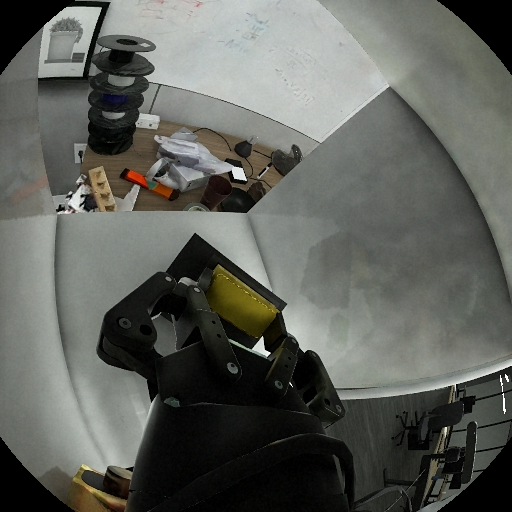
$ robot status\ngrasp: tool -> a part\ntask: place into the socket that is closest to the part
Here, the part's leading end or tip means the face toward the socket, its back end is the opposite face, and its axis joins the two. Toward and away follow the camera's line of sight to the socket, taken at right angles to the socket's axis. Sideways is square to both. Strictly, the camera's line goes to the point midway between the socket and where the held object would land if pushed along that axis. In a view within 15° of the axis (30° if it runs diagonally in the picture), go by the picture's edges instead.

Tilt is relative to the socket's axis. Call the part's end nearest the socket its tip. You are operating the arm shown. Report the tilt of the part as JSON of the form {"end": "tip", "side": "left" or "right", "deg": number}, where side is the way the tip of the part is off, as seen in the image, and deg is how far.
{"end": "tip", "side": "right", "deg": 3}
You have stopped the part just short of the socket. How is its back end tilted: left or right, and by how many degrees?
Left, 3°
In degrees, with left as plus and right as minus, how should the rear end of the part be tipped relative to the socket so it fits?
-3°
